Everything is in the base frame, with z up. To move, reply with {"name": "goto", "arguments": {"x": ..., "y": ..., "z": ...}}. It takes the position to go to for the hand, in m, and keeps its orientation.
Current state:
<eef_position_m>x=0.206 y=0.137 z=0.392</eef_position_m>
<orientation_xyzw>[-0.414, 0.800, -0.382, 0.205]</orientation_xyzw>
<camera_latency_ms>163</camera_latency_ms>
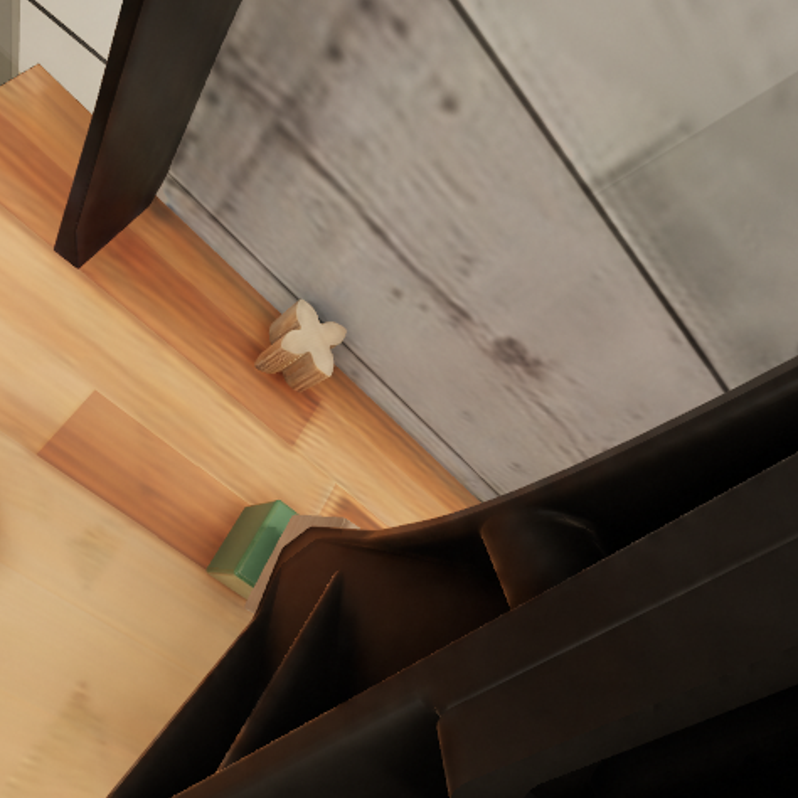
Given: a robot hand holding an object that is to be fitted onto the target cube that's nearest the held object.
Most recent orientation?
[-0.414, 0.800, -0.382, 0.205]

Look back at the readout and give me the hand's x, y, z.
x=0.206 y=0.137 z=0.392
